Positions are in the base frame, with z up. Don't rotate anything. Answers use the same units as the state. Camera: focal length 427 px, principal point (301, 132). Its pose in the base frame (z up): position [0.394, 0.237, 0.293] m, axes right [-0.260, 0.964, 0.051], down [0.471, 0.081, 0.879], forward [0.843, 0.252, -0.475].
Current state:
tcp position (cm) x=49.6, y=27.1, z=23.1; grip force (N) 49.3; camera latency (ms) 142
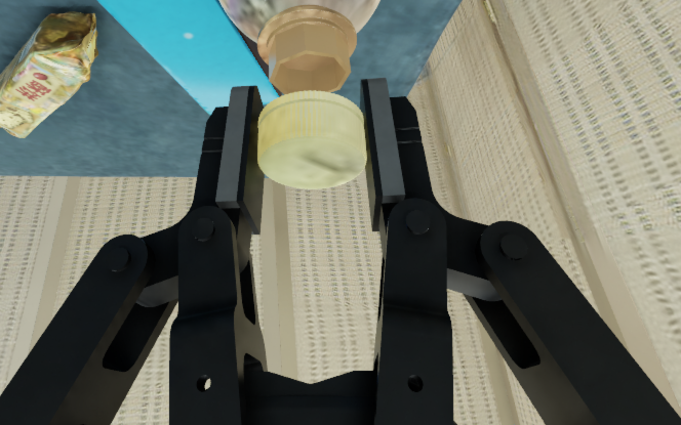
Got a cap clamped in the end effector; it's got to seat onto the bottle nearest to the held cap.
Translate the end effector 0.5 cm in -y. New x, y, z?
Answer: x=49.6, y=26.6, z=23.1

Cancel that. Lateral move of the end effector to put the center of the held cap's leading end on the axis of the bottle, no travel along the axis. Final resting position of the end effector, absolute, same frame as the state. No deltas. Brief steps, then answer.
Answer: Now at x=49.6, y=27.1, z=23.1
Move by x=-0.1, y=0.0, z=0.0
x: 49.6 - 0.1 = 49.5
y: 27.1 + 0.0 = 27.1
z: 23.1 + 0.0 = 23.1
=> x=49.5, y=27.1, z=23.1
